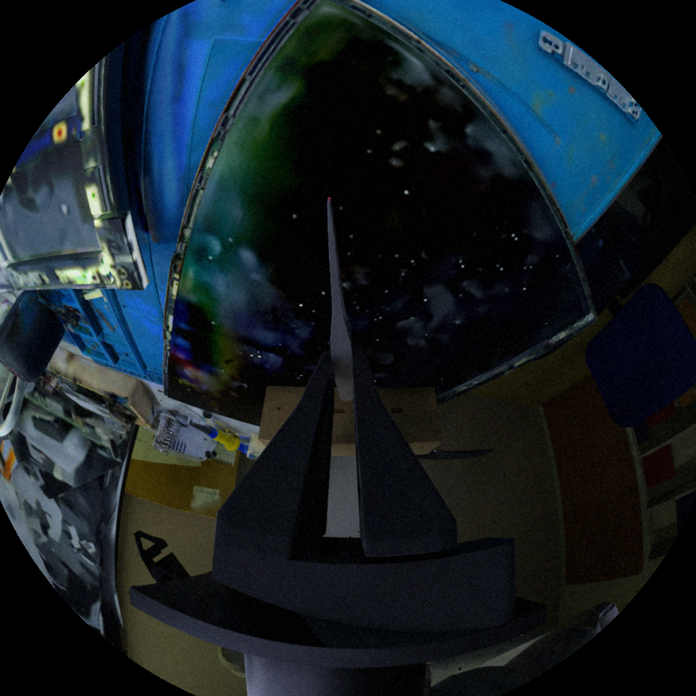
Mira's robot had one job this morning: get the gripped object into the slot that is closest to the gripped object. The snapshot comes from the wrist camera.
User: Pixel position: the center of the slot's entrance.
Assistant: (337, 410)

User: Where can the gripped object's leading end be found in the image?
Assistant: (346, 398)

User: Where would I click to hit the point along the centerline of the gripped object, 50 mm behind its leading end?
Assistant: (342, 361)

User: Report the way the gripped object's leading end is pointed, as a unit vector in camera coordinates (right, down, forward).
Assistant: [0.03, 0.49, 0.87]

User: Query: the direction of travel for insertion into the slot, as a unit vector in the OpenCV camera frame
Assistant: [0.02, 0.58, 0.81]

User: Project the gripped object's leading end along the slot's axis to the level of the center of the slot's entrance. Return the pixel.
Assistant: (347, 413)

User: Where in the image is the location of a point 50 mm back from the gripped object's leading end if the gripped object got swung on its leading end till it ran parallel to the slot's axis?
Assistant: (344, 350)

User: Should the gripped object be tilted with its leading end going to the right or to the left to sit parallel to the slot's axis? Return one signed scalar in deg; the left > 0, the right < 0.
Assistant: 1

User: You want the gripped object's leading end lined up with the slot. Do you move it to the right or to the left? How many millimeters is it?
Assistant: left, 6.5 mm

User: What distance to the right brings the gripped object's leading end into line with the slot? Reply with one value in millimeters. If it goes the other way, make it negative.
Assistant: -6.5

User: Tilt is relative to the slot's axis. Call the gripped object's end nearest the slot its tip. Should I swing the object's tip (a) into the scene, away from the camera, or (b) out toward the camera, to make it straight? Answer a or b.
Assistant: b

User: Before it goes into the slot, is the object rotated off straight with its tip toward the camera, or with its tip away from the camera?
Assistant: It's rotated with its tip away from the camera.

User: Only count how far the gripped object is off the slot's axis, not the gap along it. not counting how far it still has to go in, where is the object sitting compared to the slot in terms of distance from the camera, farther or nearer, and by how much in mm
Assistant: nearer, 3.0 mm
